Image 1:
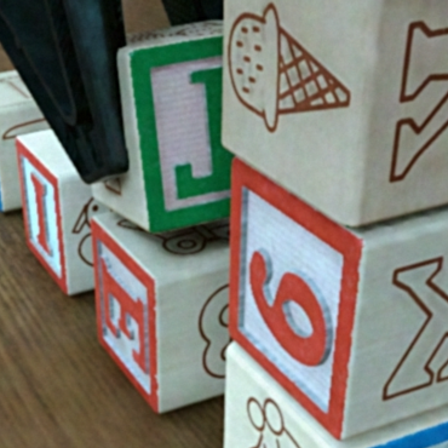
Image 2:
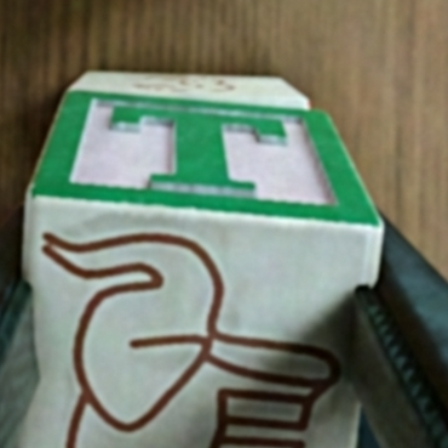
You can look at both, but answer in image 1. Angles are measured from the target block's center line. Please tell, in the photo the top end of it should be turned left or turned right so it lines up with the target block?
right

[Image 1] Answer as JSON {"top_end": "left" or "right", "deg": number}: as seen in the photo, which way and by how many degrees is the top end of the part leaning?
{"top_end": "left", "deg": 5}

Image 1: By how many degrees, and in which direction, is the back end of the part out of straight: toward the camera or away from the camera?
10°, away from the camera

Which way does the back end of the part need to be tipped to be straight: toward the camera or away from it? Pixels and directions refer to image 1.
The back end needs to be tipped toward the camera.

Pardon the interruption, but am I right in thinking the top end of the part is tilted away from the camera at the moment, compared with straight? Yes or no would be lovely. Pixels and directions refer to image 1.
Yes

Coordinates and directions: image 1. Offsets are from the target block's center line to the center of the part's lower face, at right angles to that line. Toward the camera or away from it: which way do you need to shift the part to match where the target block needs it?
Away

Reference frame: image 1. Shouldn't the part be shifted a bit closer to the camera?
No

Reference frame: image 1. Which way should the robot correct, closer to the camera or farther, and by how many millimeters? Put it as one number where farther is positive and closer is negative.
+0.8 mm
